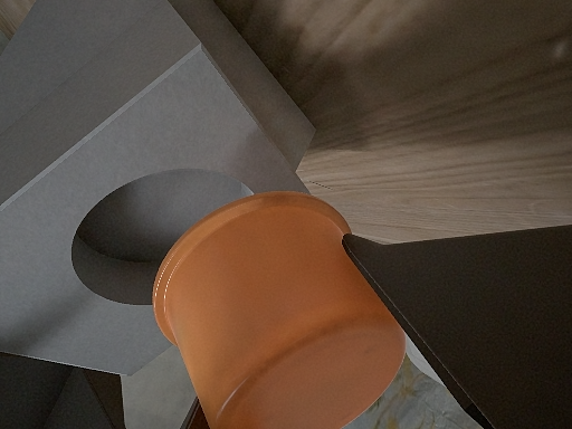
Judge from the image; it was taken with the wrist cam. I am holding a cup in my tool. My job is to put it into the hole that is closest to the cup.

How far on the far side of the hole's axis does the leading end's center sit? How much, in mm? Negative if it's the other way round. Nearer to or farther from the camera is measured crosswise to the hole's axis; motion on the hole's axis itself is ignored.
-5.1

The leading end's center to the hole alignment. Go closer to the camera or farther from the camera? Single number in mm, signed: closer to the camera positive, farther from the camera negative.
-5.1

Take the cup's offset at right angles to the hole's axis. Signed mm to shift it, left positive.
20.1 mm

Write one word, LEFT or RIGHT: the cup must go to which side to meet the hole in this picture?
LEFT

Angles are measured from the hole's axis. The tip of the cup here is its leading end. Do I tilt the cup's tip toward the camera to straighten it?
Yes.

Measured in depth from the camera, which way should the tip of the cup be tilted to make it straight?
Toward the camera
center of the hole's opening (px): (177, 245)
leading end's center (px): (261, 281)
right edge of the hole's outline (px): (261, 210)
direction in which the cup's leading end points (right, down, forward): [-0.39, -0.53, 0.75]
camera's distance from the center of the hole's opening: 13.7 cm
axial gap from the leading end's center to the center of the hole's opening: 31.4 mm
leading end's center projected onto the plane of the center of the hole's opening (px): (227, 214)
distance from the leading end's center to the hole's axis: 20.7 mm
